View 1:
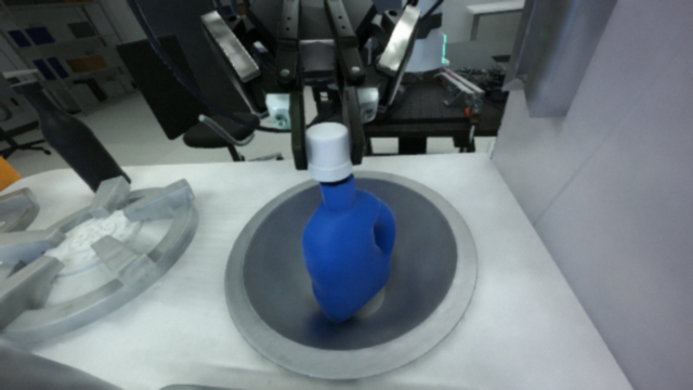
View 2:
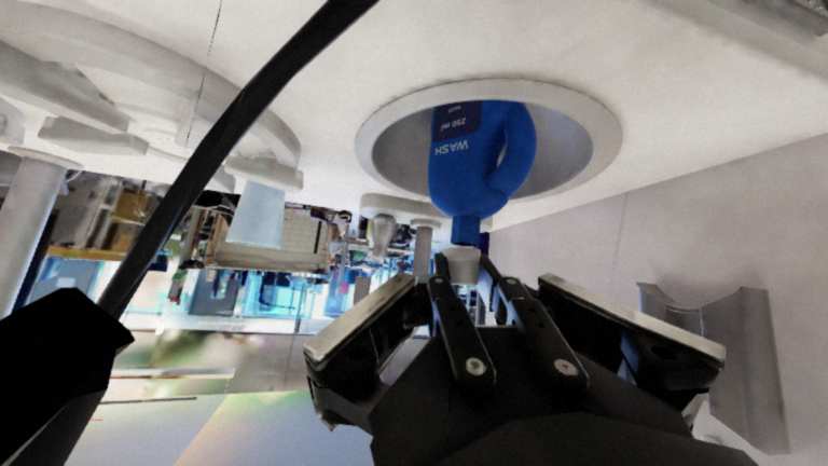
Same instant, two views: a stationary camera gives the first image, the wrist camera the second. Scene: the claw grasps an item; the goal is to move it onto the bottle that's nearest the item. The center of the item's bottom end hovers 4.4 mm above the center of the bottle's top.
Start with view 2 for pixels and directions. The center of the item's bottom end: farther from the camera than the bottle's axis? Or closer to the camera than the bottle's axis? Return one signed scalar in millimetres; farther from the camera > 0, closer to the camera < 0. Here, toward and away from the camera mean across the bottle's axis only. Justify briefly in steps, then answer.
View 2: leading end at (461, 250), bottle at (464, 244)
View 1: leading end at (330, 169), bottle at (335, 176)
Let g be the gap along the axis, d the offset away from view 2's camera, and s the offset to the right in view 2
s ≈ -2.1 mm
In view 2 it looks 4.1 mm out along the axis: 0.99 g + 0.15 d = 4.1
In view 1 it looks 4.5 mm out along the axis: 0.83 g - 0.55 d + 0.1 s = 4.5
Solving: g = 4.4 mm, d = -1.9 mm
=> -1.9

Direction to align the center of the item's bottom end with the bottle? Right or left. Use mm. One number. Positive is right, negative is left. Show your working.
Leading end at (461, 250), bottle at (464, 244)
Gap along the axis ≈ 4.4 mm
Pushed straight on, it lands at (461, 243)
Its miss has a component of 3.1 px left
Scale that way ≈ 1.49 px/mm
Offset = 3.1 / 1.49 = 2.1 mm
=> 2.1

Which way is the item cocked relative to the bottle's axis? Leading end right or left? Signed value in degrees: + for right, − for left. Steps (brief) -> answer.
Leading end at (461, 250)
20 mm back along its center line: (461, 280)
If it were straight, that would be at (459, 279)
The difference has a component of 2.3 px right
At about 1.54 px/mm, that's 2.3 / 1.54 = 1.5 mm
Its rear end leans asin(1.5 / 20) = 4° that way, so its leading end points left
=> -4

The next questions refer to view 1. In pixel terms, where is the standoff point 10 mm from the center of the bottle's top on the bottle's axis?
(333, 161)

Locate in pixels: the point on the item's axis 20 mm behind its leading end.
(327, 135)

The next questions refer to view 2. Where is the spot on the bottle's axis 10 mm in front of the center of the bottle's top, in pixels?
(463, 258)

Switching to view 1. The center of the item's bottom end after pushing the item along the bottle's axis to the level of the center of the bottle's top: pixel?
(331, 175)

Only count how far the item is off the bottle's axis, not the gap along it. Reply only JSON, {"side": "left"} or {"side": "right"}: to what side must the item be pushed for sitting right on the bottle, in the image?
{"side": "right"}

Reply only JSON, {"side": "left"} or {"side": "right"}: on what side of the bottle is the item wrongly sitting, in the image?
{"side": "left"}
